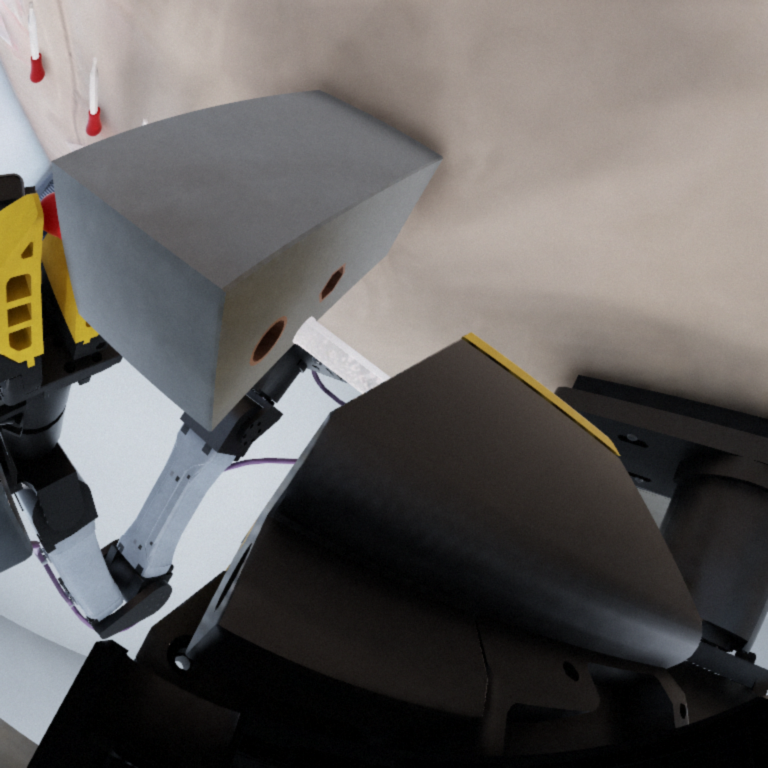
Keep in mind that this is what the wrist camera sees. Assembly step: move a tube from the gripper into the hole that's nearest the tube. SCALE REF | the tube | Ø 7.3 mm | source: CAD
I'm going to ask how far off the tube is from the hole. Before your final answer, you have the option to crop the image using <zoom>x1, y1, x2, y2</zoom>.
<zoom>190, 230, 390, 430</zoom>
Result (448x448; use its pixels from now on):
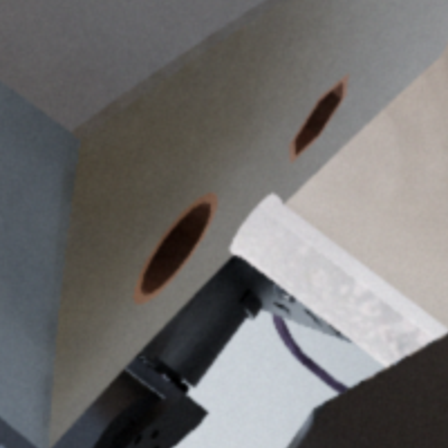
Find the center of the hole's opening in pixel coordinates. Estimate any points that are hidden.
(176, 248)
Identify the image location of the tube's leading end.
(252, 222)
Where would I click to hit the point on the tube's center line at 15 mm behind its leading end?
(369, 312)
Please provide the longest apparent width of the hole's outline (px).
113 px
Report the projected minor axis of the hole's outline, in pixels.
29 px
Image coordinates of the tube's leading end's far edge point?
(257, 227)
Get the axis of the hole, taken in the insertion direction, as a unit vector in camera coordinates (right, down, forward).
[-0.81, -0.58, -0.04]
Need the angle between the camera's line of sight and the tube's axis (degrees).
79°
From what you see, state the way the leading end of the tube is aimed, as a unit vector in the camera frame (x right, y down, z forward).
[-0.79, -0.61, -0.07]
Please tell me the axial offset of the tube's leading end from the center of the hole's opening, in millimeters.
3.8 mm
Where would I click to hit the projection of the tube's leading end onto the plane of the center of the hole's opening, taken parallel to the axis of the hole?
(223, 201)
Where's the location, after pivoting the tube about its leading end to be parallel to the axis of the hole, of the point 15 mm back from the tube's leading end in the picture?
(372, 308)
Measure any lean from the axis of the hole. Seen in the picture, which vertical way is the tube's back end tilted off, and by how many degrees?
Down, 2°
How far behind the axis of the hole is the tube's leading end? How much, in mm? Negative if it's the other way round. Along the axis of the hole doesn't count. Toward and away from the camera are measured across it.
4.0
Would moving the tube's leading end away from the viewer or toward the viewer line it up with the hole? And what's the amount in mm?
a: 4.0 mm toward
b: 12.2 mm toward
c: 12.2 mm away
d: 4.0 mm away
a
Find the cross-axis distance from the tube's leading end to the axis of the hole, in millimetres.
7.7 mm
